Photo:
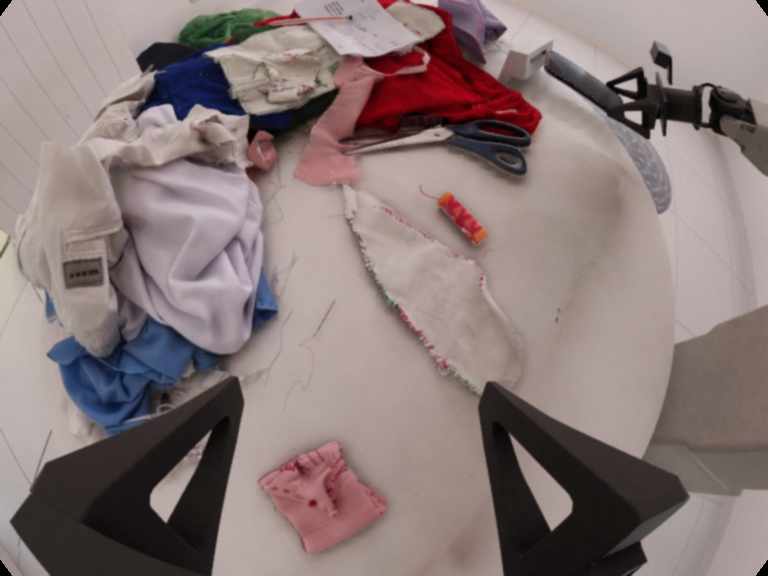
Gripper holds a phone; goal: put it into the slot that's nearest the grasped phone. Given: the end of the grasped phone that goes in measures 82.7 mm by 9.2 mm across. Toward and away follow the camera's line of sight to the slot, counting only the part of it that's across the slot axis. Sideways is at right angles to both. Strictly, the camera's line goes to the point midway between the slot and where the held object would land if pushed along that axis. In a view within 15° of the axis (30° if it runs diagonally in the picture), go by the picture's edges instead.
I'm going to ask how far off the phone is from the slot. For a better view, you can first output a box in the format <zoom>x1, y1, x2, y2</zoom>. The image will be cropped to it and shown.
<zoom>500, 0, 650, 150</zoom>
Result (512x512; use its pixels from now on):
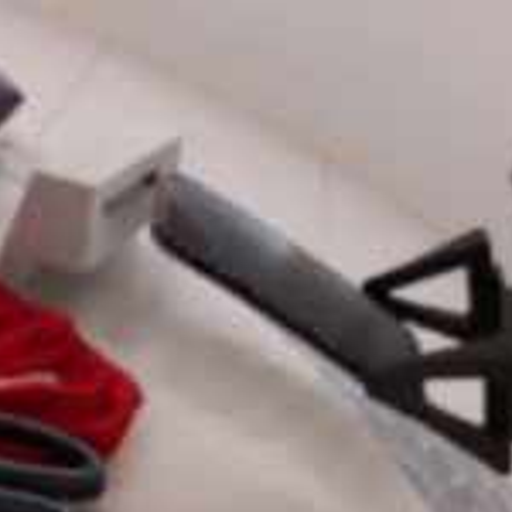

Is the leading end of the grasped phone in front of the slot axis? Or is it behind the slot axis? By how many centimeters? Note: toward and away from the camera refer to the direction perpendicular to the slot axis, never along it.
Unclear from this view: somewhere between 1.20 cm in front and 1.30 cm behind. A closer look or another angle would help.

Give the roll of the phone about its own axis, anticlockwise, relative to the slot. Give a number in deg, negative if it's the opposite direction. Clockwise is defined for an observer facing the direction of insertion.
6

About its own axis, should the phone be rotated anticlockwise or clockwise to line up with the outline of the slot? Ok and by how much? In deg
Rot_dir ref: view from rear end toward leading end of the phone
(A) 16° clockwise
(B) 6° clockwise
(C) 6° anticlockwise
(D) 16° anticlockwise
B

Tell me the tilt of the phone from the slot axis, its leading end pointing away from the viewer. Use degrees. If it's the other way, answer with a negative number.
-22

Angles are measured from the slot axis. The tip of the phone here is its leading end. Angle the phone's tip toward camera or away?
away

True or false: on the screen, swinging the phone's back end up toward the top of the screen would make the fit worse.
False
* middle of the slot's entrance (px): [130, 193]
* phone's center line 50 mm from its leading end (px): [245, 255]
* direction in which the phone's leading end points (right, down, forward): [-0.90, -0.43, -0.01]
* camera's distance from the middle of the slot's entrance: 59.4 cm
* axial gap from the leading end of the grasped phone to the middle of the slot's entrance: 1.32 cm
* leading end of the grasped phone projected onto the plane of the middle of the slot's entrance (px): [130, 193]
